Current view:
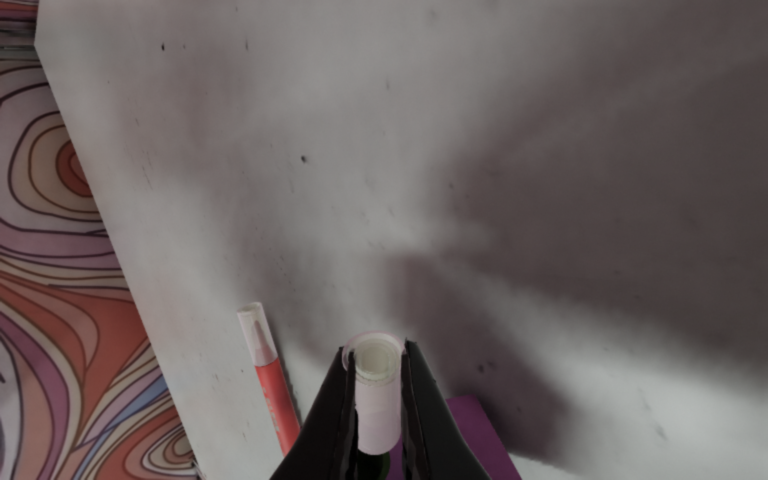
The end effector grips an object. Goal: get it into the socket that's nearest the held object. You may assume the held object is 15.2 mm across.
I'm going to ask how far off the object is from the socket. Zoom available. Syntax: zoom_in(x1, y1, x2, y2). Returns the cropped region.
zoom_in(270, 200, 550, 480)
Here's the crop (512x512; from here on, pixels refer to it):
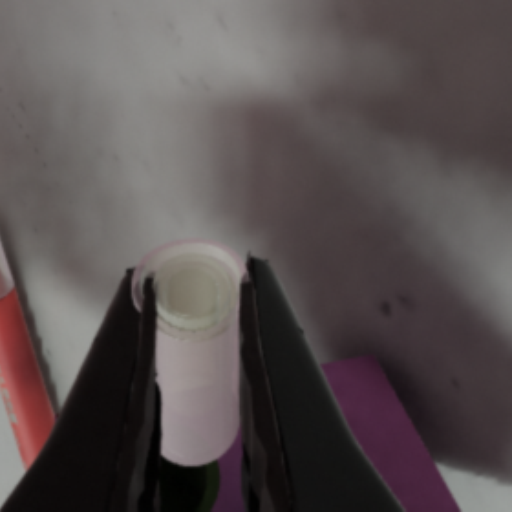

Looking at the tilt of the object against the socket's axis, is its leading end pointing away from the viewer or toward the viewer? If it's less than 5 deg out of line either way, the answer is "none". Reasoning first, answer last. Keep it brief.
If it were straight, the object would be seen about 39° from end-on
It's seen about 24° from end-on
Its rear end leans 39 - 24 = 15° toward the viewer, so its leading end points away from the viewer
Final answer: Away

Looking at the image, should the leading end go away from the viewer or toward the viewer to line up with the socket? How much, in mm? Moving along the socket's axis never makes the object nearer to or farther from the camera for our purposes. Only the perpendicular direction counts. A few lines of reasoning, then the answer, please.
Leading end at (192, 415), socket at (155, 477)
Gap along the axis ≈ 8.2 mm
Pushed straight in, it lands at (192, 450)
Its miss has a component of 25.2 px away from the viewer
Scale that way ≈ 5.74 px/mm
Offset = 25.2 / 5.74 = 4.4 mm
Final answer: 4.4 mm toward

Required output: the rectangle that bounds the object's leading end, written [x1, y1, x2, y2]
[144, 370, 239, 466]

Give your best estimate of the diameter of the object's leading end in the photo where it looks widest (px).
97

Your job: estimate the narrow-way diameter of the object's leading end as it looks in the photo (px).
95

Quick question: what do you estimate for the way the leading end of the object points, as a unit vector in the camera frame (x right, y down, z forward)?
[-0.01, 0.77, 0.64]

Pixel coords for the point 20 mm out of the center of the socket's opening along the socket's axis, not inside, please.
(151, 388)

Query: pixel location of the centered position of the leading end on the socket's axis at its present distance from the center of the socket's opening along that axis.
(154, 442)
